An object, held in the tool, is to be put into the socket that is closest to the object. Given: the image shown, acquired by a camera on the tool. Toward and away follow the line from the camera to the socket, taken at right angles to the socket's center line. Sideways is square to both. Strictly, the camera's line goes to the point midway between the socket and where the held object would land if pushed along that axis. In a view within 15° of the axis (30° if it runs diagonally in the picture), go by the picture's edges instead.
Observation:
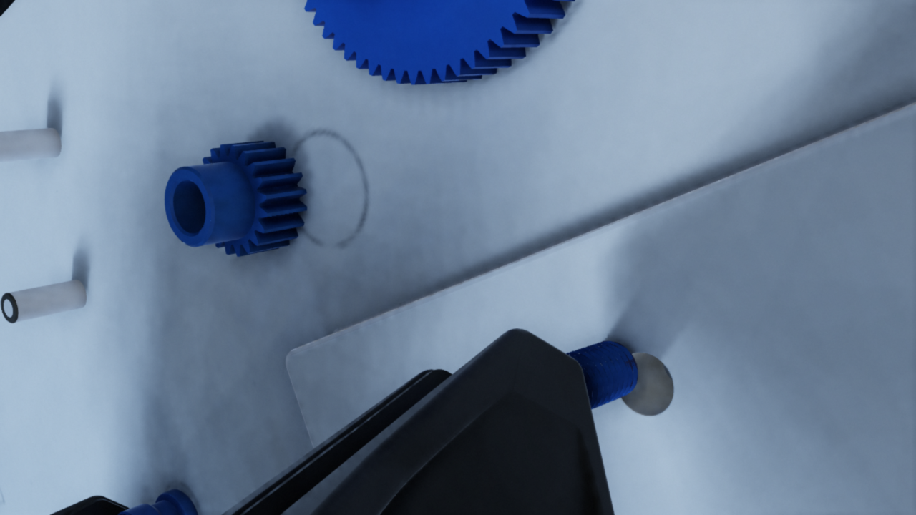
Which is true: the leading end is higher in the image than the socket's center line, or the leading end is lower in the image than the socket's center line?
Higher
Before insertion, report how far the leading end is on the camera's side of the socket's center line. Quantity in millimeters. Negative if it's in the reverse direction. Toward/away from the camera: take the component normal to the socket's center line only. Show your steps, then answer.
Leading end at (613, 368), socket at (643, 384)
Gap along the axis ≈ 1.9 mm
Pushed straight in, it lands at (620, 365)
Its miss has a component of 12.2 px away from the camera
Scale that way ≈ 5.86 px/mm
Offset = 12.2 / 5.86 = 2.1 mm
So: -2.1
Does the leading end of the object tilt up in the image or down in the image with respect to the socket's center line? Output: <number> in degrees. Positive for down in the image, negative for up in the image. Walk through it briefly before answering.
Leading end at (613, 368)
10 mm back along its center line: (574, 383)
If it were straight, that would be at (575, 386)
The difference has a component of 4.0 px up in the image
At about 7.52 px/mm, that's 4.0 / 7.52 = 0.5 mm
Its back end leans asin(0.5 / 10) = 3° that way, so its leading end points down in the image
So: 3
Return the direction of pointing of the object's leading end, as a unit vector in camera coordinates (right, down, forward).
[0.65, -0.11, 0.75]
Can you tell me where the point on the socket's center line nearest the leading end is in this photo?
(637, 387)
